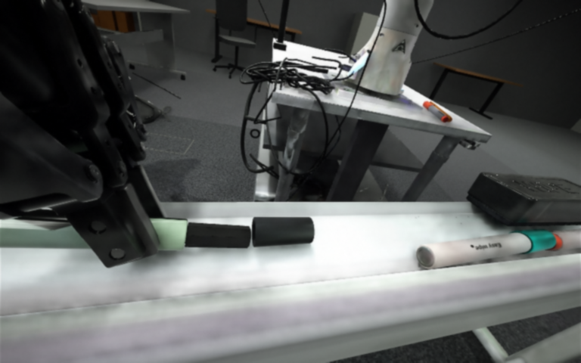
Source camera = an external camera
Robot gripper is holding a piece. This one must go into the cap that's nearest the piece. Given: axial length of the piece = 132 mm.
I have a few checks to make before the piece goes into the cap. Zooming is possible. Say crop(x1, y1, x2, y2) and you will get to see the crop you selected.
crop(150, 150, 280, 280)
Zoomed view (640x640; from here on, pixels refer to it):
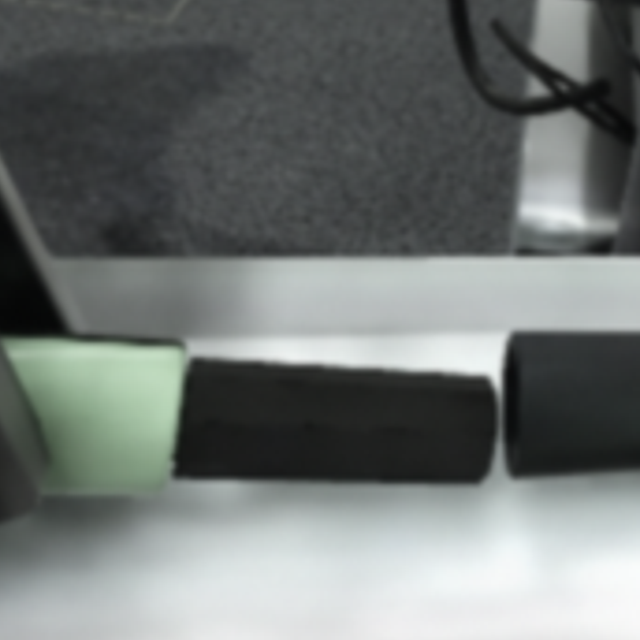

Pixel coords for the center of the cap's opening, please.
[509, 404]

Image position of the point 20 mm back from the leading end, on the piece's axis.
[323, 423]

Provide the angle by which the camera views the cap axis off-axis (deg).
83

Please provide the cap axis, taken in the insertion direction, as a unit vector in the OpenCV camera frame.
[0.96, 0.03, 0.28]

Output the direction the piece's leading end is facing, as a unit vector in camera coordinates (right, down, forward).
[0.89, 0.14, 0.43]

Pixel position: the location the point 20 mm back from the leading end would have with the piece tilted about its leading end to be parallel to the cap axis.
[320, 436]

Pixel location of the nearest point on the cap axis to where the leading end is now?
[484, 405]

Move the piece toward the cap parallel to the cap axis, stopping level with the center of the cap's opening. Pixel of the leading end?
[508, 428]

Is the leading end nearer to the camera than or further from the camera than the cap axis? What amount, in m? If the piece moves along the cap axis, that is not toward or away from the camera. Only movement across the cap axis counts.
Unclear from this view: somewhere between 0.0080 m nearer and 0.0080 m further. A closer look or another angle would help.

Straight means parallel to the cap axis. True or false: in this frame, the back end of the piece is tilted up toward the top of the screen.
True

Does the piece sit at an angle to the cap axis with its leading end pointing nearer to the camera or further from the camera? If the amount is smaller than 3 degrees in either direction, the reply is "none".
further

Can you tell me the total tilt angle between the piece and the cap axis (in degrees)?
11
